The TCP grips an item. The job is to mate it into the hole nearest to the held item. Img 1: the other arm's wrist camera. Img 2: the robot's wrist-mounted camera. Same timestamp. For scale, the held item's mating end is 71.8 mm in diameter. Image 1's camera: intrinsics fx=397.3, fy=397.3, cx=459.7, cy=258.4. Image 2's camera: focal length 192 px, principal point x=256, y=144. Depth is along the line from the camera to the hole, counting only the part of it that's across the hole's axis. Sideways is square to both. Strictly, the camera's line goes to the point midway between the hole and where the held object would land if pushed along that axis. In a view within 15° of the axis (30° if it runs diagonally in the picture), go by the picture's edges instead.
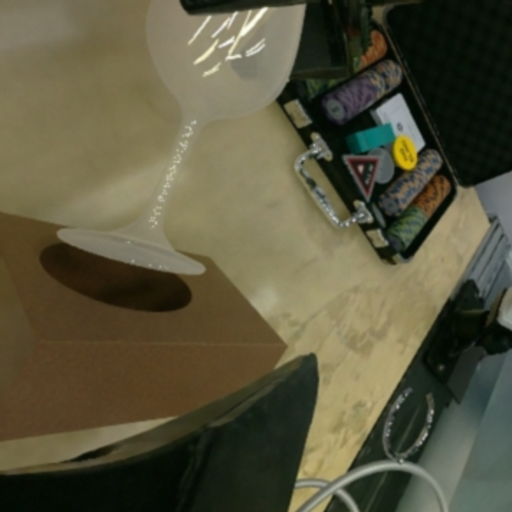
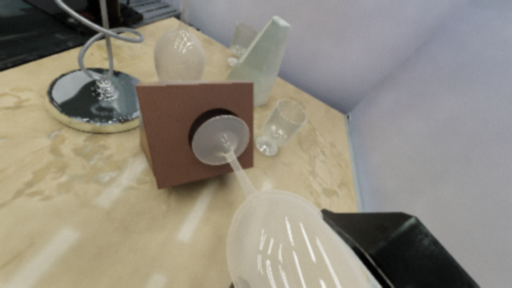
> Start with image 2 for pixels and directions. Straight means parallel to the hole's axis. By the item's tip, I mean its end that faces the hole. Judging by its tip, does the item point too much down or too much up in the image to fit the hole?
up
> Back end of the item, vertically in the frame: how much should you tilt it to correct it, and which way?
15°, up
